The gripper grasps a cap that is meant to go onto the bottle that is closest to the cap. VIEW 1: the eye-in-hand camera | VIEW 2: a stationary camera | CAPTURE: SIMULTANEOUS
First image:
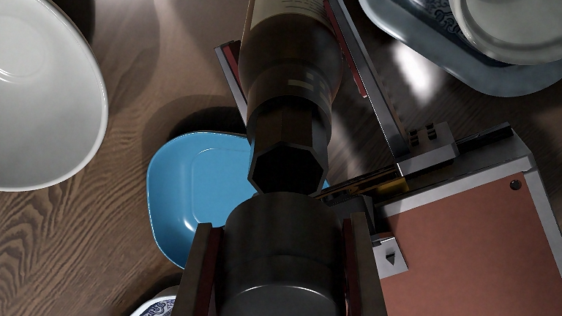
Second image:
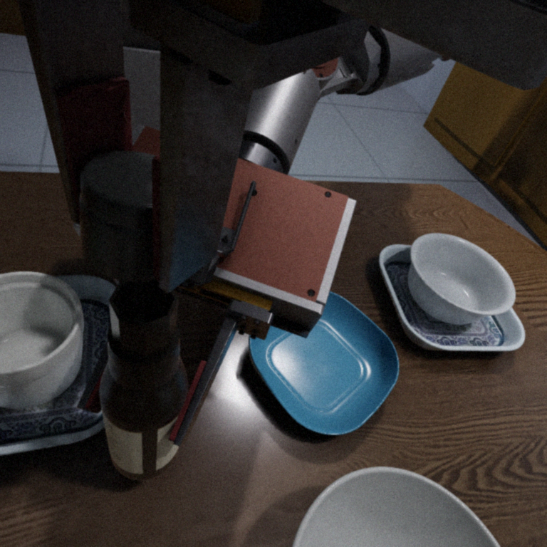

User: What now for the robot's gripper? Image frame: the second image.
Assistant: Tilt the cap's rear end 4.6 degrees left and 4.0 degrees towards the camera, pivoting on its leading end. Move the cap 3.1 mm right and 3.1 mm away from the camera. Then push it straight on.
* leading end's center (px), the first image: [283, 233]
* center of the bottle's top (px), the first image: [287, 174]
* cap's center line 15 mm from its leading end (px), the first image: [282, 279]
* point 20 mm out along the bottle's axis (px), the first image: [286, 216]
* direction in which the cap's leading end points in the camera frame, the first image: [0.01, -0.67, 0.74]
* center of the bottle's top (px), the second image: [144, 299]
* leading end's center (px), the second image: [133, 247]
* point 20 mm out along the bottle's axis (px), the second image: [143, 264]
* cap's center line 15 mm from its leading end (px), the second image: [136, 210]
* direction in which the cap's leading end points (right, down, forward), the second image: [-0.28, 0.72, 0.64]
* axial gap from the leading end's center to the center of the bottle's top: 31.3 mm
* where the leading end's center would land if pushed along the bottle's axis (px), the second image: [135, 306]
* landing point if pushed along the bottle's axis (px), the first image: [285, 163]
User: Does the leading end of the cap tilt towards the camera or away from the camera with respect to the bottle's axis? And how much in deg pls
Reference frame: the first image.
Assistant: 6.1 degrees towards
